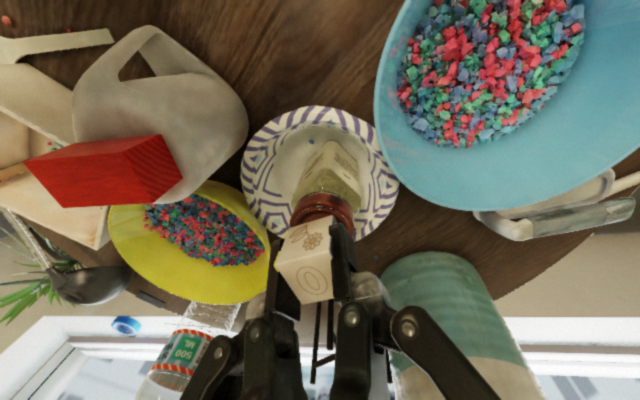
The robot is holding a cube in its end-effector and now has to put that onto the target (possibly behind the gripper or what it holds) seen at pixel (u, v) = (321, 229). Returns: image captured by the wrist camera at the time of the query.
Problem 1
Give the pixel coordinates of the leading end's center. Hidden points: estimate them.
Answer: (319, 241)

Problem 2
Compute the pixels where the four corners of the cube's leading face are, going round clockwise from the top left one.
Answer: (286, 228), (333, 213), (352, 253), (308, 264)

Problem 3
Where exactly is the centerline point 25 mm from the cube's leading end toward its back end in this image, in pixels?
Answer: (314, 273)

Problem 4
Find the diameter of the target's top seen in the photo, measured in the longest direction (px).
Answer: 65 px

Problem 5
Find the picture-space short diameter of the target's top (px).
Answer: 50 px

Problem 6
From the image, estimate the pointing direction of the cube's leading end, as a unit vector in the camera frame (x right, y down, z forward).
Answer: [0.11, -0.49, 0.87]

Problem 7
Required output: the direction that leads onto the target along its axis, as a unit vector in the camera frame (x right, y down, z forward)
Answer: [0.10, -0.55, 0.83]

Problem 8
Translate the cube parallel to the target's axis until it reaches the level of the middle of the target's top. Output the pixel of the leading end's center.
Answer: (322, 222)

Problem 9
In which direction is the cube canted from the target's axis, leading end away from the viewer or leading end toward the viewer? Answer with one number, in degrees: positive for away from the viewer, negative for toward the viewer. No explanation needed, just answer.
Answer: 4

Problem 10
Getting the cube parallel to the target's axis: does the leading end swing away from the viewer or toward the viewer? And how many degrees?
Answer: toward, 4°

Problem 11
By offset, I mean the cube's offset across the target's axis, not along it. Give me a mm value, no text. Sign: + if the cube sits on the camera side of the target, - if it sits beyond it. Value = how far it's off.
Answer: 6.5

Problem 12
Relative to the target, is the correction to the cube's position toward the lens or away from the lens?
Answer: Away from the lens

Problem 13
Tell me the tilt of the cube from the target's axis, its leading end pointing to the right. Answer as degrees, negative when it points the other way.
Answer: 1

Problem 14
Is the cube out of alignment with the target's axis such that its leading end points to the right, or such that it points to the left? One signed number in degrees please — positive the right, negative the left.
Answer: 1

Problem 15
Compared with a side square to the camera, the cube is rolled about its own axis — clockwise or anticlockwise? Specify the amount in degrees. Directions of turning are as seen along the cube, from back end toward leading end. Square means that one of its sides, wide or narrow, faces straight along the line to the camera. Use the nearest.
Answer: anticlockwise, 31°
